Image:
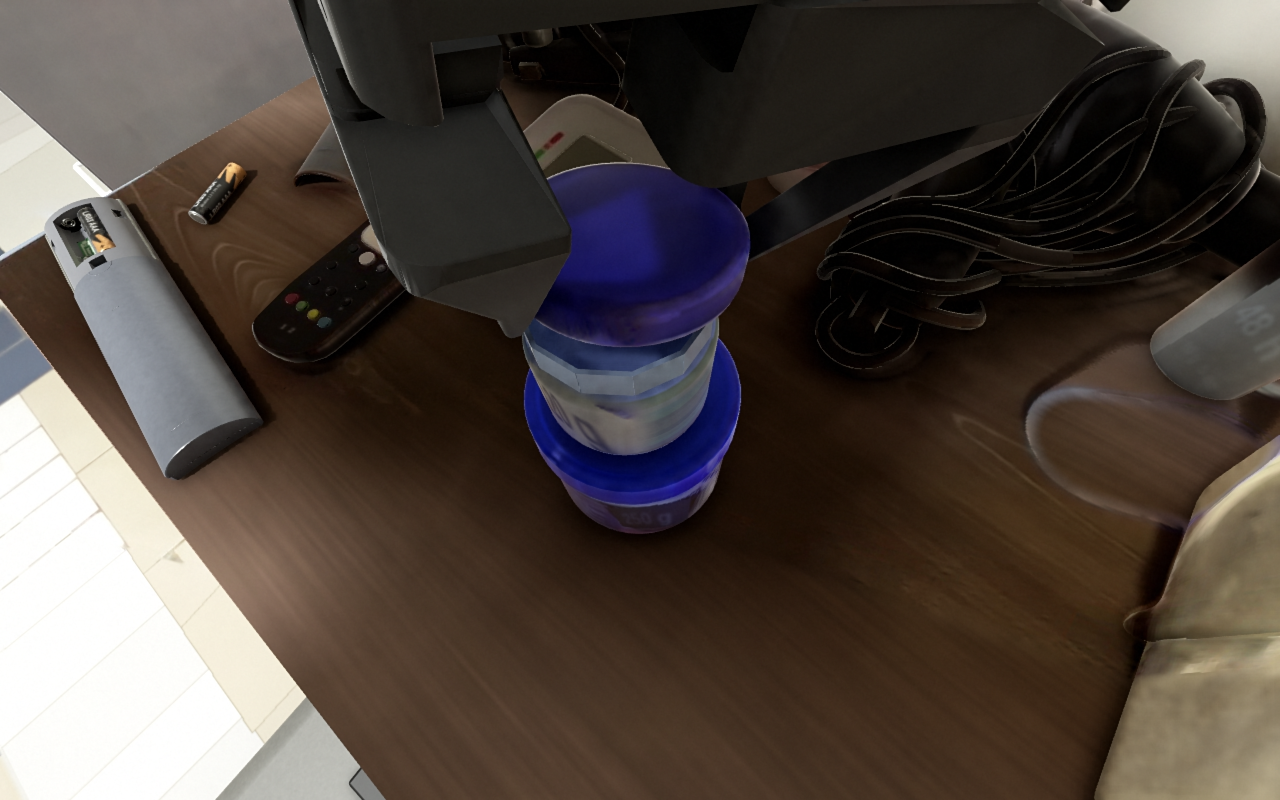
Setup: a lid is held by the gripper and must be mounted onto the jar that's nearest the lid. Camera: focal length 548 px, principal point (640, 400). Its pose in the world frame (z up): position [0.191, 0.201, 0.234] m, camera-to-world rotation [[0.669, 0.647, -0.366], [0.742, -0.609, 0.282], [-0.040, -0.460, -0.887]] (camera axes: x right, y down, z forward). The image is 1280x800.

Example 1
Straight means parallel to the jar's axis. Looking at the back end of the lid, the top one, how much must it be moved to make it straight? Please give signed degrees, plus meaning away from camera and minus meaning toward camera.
-10°

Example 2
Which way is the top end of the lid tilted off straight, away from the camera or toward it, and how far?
Away from the camera, 10 degrees

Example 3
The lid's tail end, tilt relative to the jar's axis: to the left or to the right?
Right

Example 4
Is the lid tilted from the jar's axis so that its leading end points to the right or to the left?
Left

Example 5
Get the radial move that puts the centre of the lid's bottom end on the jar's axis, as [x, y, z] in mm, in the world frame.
[-0.8, -3.1, 0.0]

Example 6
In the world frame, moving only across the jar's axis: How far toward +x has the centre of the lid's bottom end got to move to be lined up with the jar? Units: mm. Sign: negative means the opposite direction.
-1

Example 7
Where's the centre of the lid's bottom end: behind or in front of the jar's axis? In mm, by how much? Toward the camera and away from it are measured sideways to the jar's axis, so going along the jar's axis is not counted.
1 mm behind

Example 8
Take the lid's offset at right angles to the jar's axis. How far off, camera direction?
1 mm too far from the camera.

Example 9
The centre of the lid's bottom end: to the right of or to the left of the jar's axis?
Right

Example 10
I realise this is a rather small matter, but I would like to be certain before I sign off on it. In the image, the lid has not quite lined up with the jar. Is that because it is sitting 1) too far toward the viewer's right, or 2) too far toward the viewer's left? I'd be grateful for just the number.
1

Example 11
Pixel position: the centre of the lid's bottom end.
(624, 268)

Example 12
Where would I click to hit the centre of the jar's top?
(614, 289)

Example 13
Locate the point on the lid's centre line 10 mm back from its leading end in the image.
(625, 235)

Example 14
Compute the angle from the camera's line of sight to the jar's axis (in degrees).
39

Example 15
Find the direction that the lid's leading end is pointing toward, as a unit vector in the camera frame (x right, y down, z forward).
[-0.05, 0.61, 0.79]

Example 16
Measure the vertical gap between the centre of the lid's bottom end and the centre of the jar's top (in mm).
6

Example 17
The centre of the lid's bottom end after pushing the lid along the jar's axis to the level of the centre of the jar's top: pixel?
(625, 284)
